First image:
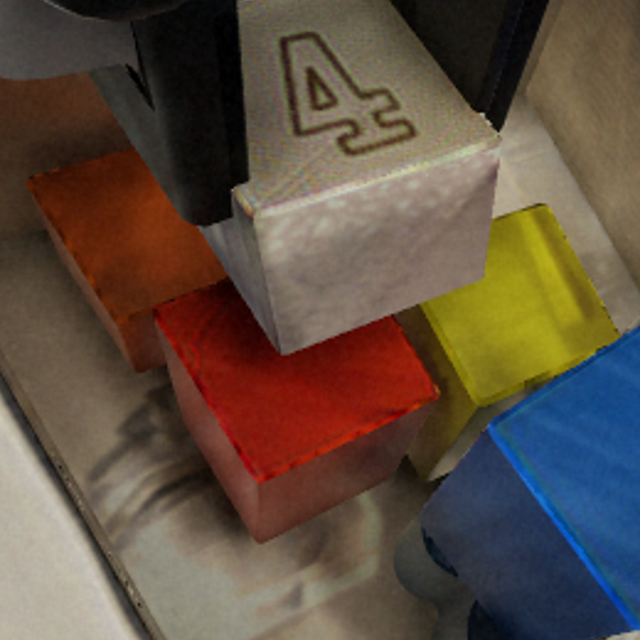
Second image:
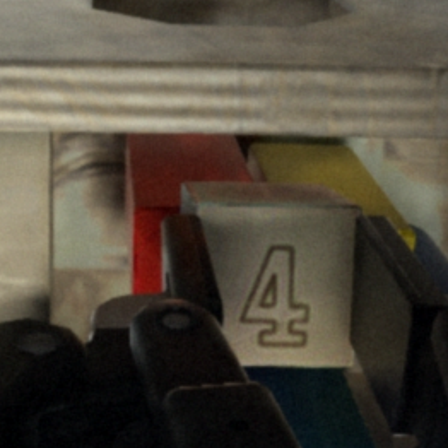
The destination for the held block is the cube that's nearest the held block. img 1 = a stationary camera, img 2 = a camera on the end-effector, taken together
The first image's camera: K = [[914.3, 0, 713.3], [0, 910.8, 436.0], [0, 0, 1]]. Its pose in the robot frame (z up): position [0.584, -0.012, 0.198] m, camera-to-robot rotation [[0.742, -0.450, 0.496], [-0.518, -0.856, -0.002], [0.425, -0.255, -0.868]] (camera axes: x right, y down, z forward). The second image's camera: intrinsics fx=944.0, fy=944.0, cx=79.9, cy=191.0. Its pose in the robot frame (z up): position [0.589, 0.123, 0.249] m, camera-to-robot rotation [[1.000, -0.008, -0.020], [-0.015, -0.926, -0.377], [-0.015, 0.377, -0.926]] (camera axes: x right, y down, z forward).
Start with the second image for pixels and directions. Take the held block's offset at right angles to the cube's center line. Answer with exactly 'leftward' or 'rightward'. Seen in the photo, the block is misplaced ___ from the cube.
rightward
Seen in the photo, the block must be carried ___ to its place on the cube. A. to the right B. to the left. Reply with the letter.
B
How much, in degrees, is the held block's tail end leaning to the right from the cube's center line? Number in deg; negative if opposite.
4
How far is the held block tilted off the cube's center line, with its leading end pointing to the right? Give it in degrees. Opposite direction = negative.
-4
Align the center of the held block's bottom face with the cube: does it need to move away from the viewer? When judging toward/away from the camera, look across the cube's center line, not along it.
Yes
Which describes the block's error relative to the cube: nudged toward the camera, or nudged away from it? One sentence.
It's nudged toward the camera.
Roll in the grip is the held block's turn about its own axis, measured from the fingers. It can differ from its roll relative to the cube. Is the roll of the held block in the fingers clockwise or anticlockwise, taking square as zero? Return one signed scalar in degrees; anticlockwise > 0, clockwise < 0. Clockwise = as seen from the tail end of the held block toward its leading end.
-1
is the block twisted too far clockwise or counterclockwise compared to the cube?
clockwise
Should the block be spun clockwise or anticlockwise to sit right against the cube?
anticlockwise
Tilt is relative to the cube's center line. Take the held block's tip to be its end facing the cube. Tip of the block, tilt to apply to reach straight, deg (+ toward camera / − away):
13°
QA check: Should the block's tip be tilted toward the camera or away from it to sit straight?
The tip should be tilted 13° toward the camera.
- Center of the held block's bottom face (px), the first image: (335, 237)
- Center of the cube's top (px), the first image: (304, 352)
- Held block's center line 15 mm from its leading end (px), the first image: (328, 160)
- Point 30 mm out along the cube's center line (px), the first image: (313, 265)
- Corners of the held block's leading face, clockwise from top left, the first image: (175, 192), (381, 133), (486, 280), (281, 360)
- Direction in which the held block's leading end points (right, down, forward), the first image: [-0.29, 0.45, 0.84]
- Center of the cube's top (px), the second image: (198, 267)
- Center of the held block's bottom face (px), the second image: (250, 252)
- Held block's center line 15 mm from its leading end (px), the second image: (263, 269)
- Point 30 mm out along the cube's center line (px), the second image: (214, 338)
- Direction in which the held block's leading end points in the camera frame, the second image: [0.02, -0.15, 0.99]
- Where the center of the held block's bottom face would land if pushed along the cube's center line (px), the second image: (241, 228)
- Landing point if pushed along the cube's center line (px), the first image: (330, 274)
